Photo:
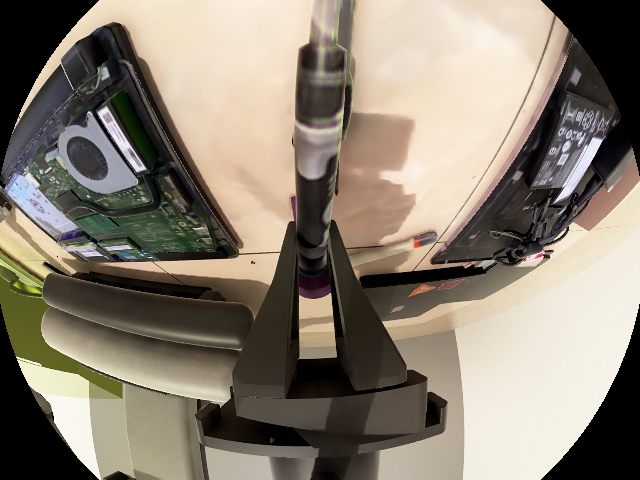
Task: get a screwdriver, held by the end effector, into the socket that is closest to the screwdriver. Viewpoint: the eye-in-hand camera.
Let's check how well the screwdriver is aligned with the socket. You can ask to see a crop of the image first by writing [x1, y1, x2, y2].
[260, 190, 380, 310]
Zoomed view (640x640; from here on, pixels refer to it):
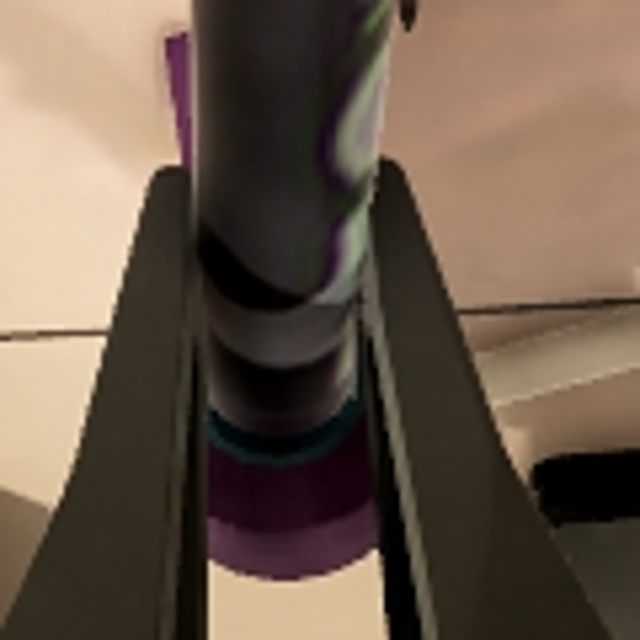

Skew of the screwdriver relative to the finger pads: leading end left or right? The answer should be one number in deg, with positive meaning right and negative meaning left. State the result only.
-2

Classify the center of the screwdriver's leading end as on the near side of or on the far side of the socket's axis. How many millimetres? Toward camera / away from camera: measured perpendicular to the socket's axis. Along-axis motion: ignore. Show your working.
Leading end at (277, 370), socket at (277, 381)
Gap along the axis ≈ 3.1 mm
Pushed straight in, it lands at (278, 381)
Its miss has a component of 0.2 px to the far side
Scale that way ≈ 7.44 px/mm
Offset = 0.2 / 7.44 = 0.0 mm
Final answer: 0.0 mm

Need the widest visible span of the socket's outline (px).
160 px

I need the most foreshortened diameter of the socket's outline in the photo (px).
143 px

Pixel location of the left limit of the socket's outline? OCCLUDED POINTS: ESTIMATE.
(197, 392)

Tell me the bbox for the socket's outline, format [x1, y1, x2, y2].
[198, 311, 356, 455]

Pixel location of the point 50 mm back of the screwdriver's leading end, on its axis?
(287, 111)

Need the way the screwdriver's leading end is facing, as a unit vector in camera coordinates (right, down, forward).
[-0.05, 0.51, 0.86]

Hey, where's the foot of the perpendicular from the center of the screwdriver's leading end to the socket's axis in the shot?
(275, 370)
